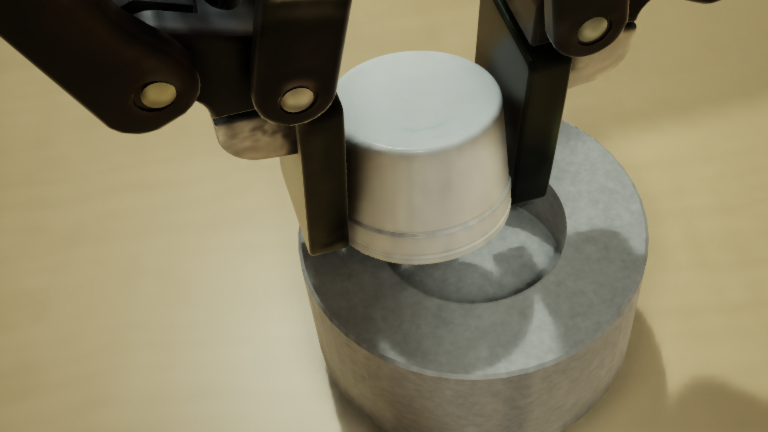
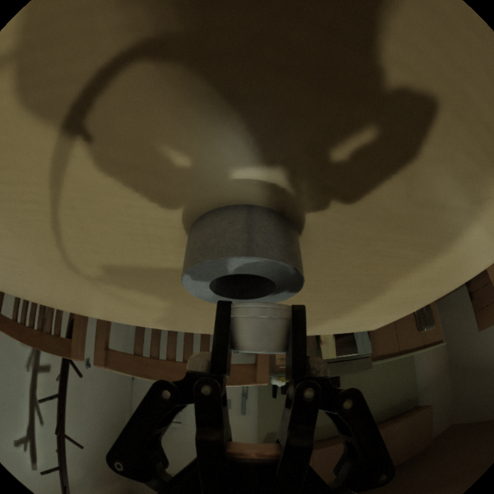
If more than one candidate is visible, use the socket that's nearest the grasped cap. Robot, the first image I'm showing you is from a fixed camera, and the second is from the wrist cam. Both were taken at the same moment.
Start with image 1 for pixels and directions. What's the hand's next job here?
Tilt the grasped cap's back end 10° toward the viewer, pivoting on its leading end. Shift the grasped cap 9 mm to the right and 3 mm away from the viewer. Then slide it straight in.
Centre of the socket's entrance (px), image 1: x=470, y=223
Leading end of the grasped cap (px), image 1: x=419, y=202
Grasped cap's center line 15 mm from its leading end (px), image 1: x=415, y=135
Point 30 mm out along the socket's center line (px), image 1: x=469, y=114
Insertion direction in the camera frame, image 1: [0.07, 0.61, 0.79]
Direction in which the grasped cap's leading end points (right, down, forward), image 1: [0.07, 0.75, 0.66]
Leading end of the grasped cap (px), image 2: x=261, y=307
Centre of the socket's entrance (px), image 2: x=242, y=288
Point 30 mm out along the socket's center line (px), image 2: x=242, y=344
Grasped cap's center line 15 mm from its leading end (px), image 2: x=259, y=335
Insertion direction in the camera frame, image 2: [0.00, -0.84, 0.54]
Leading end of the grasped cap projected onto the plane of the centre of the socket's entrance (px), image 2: x=260, y=288
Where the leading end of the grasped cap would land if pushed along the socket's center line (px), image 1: x=422, y=236
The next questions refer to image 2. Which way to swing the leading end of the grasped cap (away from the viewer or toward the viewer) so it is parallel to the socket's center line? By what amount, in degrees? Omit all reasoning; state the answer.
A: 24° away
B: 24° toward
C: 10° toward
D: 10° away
D
